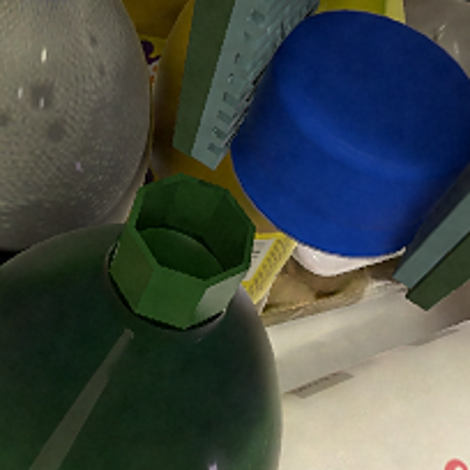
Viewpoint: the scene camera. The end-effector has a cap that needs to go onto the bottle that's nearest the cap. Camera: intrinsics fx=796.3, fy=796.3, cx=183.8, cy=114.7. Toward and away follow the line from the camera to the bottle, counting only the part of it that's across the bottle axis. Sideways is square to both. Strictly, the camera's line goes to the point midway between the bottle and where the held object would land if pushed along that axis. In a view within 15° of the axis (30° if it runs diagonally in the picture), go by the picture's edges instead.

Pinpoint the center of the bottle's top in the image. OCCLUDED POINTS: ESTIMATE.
(192, 227)

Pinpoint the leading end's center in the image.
(333, 164)

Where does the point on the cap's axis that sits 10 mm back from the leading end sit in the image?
(358, 122)

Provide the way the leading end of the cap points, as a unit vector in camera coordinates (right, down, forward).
[-0.22, 0.63, 0.74]

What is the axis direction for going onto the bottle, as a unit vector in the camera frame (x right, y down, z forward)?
[-0.27, 0.67, 0.69]

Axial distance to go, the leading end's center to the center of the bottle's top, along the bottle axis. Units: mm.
34.4 mm

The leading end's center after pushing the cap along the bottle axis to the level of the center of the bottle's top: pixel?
(255, 286)

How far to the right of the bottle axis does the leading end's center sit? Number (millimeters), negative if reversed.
14.9

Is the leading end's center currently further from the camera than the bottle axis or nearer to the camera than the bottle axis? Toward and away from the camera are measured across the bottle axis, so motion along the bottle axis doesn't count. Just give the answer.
nearer

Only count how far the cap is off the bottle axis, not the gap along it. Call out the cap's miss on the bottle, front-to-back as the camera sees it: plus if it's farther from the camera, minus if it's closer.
-4.5 mm
